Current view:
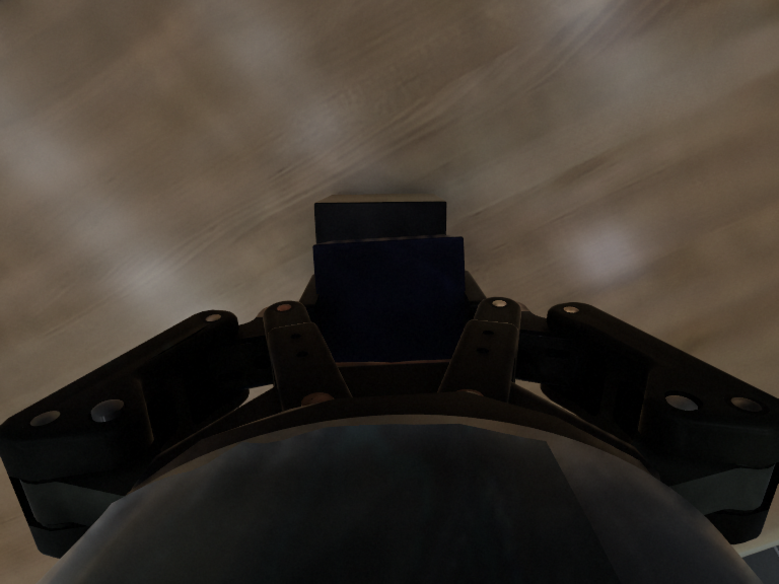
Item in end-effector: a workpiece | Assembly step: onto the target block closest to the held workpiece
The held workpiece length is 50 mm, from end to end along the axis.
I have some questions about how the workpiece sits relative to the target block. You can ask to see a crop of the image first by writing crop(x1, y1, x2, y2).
crop(260, 120, 510, 370)
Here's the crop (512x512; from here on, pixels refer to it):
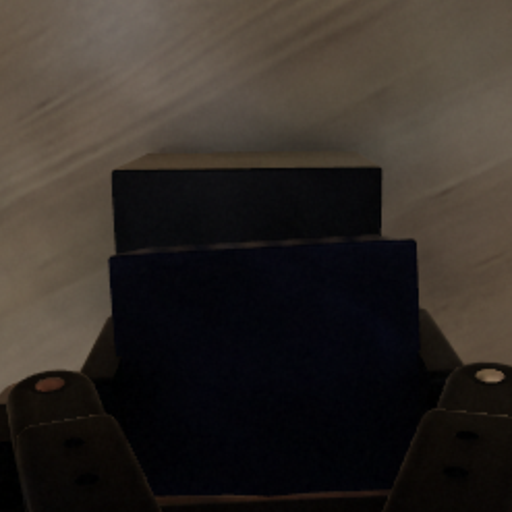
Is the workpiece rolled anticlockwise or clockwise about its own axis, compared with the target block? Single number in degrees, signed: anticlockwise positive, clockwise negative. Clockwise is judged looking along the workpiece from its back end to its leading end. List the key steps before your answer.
Across its leading end, its midline runs from [156, 360] to [381, 347]
Matched to the target block, that would run from [156, 355] to [381, 352]
So it's rolled about 3° anticlockwise
Answer: 3
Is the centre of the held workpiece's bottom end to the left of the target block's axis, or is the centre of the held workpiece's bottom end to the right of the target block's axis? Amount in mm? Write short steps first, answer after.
Leading end at [268, 353], target block at [248, 301]
Gap along the axis ≈ 30.1 mm
Pushed straight on, it lands at [269, 320]
Its miss has a component of 21.1 px to the right
Scale that way ≈ 3.97 px/mm
Offset = 21.1 / 3.97 = 5.3 mm
Answer: Right, 5.3 mm
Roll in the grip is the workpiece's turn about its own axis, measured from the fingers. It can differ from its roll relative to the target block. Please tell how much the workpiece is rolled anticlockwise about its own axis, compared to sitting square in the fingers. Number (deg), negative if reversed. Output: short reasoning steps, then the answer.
Across its leading end, its midline runs from [156, 360] to [381, 347]
Square in the fingers, that would run from [156, 356] to [381, 351]
So it's rolled about 2° anticlockwise
Answer: 2
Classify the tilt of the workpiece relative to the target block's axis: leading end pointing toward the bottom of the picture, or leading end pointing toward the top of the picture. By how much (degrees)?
Down, 8 deg
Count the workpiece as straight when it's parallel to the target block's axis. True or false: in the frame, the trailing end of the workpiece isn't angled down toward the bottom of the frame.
True
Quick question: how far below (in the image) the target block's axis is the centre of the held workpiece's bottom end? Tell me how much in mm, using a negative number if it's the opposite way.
5.0
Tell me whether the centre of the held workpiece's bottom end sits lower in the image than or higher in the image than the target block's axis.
Lower
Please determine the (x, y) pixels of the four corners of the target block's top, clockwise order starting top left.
[108, 169], [383, 165], [377, 423], [124, 425]
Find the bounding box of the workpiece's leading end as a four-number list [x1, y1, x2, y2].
[147, 234, 385, 468]
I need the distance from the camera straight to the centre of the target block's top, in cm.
22.0 cm
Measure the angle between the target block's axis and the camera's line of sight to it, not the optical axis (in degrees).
13 deg
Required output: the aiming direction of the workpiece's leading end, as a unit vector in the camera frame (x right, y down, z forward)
[0.00, -0.15, 0.99]
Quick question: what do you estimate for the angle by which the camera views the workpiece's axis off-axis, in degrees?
9 deg
